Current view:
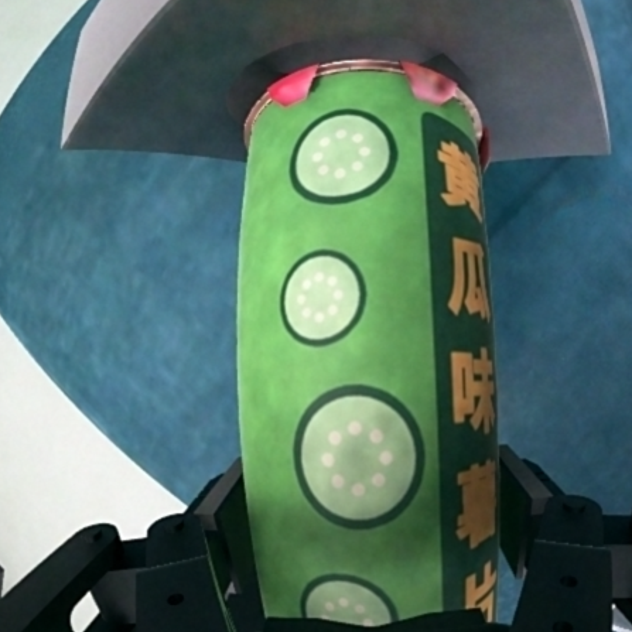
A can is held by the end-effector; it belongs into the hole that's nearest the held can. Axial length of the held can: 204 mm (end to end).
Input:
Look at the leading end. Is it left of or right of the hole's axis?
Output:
Right

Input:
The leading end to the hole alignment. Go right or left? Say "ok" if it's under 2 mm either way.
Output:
Left

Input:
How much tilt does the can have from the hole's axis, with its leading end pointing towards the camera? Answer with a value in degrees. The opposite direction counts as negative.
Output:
-15.4

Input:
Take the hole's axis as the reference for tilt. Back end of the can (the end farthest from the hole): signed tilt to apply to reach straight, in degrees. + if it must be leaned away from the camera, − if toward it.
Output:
15.4°

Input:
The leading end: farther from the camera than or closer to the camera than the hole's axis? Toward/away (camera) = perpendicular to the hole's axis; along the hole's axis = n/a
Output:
Farther

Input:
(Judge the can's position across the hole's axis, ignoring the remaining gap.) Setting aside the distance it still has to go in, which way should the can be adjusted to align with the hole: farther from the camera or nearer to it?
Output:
Nearer
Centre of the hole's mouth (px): [351, 100]
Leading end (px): [366, 138]
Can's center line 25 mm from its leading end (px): [366, 211]
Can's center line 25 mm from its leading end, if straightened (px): [369, 218]
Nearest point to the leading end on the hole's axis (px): [352, 135]
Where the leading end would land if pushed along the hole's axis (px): [365, 104]
